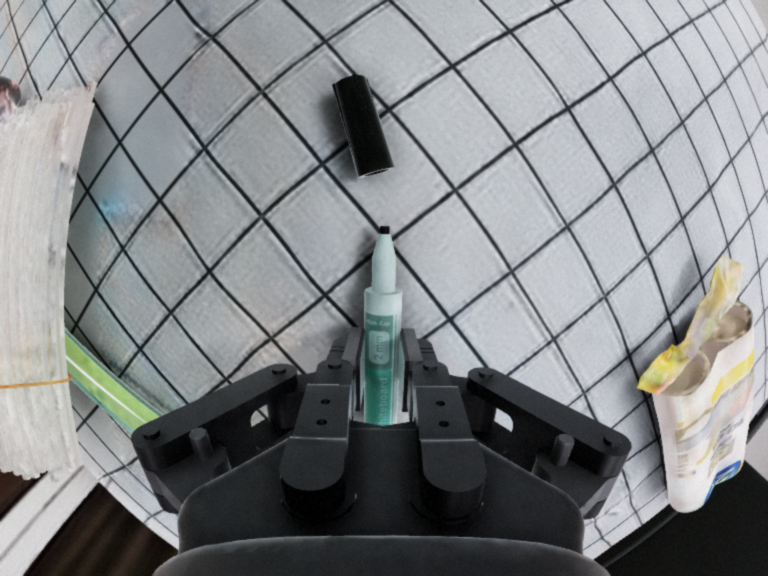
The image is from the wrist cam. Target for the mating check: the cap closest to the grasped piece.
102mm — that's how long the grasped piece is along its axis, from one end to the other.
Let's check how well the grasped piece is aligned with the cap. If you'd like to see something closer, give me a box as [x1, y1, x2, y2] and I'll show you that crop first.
[310, 140, 500, 330]
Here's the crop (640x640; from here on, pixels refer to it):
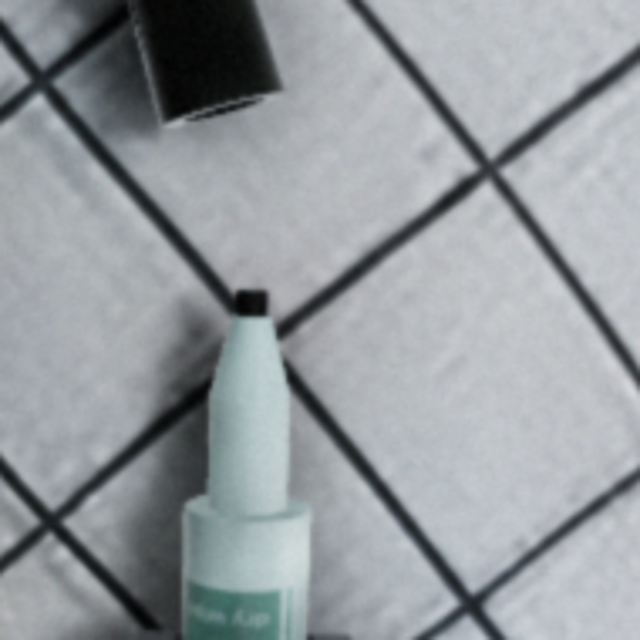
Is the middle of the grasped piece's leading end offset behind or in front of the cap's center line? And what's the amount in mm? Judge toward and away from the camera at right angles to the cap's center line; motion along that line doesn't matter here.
Can't tell exactly from this view: somewhere between 16.0 mm in front and 4.0 mm behind. A closer look or another angle would help.
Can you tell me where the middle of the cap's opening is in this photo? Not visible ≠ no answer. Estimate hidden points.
(224, 110)
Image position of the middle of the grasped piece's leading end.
(252, 290)
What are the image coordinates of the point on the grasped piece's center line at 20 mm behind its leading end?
(248, 449)
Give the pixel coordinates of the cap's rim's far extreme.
(224, 113)
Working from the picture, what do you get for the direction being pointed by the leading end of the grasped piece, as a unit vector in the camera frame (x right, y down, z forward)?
[0.02, -0.97, -0.23]
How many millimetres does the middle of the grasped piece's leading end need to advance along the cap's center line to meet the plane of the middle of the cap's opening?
22.3 mm
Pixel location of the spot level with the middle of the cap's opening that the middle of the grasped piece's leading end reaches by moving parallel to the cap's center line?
(202, 116)
